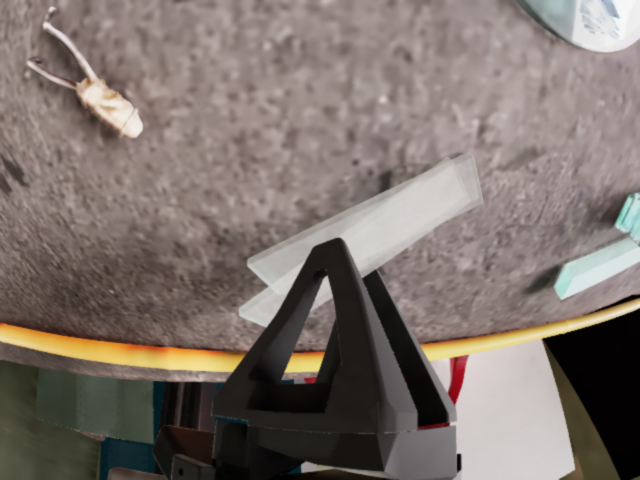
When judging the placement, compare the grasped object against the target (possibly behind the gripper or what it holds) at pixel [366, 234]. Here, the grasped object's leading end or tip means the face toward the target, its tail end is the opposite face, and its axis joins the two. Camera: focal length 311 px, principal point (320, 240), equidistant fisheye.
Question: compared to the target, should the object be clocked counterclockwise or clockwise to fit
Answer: clockwise
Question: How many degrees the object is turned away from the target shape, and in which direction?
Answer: 9° counterclockwise
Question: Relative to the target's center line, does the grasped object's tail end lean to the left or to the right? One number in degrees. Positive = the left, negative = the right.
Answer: -8
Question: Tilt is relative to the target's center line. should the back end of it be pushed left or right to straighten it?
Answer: left
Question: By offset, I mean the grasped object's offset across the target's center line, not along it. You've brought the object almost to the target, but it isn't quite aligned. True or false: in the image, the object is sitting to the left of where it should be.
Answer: True
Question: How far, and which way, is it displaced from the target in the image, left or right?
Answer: 10.1 mm left
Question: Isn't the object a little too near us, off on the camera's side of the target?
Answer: No
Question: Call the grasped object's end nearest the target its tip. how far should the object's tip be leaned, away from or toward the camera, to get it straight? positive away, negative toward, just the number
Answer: +4°
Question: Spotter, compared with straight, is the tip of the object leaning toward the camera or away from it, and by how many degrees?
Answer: Toward the camera, 4°
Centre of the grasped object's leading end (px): (349, 254)
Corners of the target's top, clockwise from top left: (245, 265), (474, 155), (484, 203), (279, 296)
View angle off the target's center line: 43°
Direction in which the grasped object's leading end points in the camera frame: [-0.24, -0.67, 0.70]
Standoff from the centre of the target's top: 7.8 mm
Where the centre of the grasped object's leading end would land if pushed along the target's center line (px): (346, 243)
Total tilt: 9°
